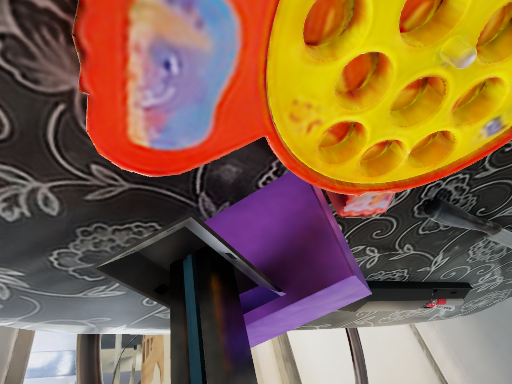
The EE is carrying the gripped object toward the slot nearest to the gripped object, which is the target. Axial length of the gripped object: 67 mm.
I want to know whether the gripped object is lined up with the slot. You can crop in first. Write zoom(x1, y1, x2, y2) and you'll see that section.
zoom(80, 94, 370, 384)
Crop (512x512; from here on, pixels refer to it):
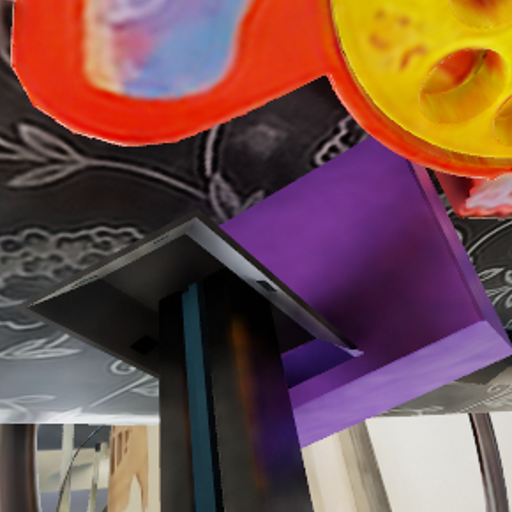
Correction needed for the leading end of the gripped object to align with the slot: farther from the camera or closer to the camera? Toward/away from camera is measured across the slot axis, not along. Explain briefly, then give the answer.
Leading end at (284, 364), slot at (290, 370)
Gap along the axis ≈ 1.6 mm
Pushed straight in, it lands at (287, 366)
Its miss has a component of 4.6 px farther from the camera
Scale that way ≈ 3.11 px/mm
Offset = 4.6 / 3.11 = 1.5 mm
Answer: Closer
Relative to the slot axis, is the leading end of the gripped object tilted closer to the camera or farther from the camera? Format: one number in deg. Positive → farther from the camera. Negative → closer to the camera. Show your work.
If it were straight, the gripped object would be seen about 37° from end-on
It's seen about 36° from end-on
Its tail end leans 37 - 36 = 1° closer to the camera, so its leading end points farther from the camera
Answer: 1
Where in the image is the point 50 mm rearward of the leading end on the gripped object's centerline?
(161, 281)
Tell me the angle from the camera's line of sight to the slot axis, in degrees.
36°
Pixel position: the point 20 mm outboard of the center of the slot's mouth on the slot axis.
(245, 348)
